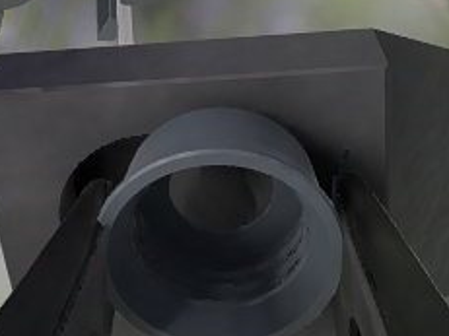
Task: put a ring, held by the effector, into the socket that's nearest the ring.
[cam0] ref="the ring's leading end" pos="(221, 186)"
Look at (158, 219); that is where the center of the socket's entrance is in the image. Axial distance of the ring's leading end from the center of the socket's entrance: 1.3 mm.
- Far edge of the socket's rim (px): (151, 296)
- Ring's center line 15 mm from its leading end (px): (218, 258)
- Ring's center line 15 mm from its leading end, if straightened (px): (217, 258)
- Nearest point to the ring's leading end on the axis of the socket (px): (157, 225)
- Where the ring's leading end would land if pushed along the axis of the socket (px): (221, 181)
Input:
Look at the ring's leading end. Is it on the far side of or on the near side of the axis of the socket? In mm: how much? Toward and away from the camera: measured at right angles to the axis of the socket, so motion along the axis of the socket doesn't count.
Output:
Near side, 9 mm
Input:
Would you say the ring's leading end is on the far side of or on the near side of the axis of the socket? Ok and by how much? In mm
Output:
Near side, 9 mm
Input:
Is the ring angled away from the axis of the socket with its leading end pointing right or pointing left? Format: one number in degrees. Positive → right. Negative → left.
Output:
-1
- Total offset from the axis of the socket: 14 mm
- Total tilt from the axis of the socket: 1°
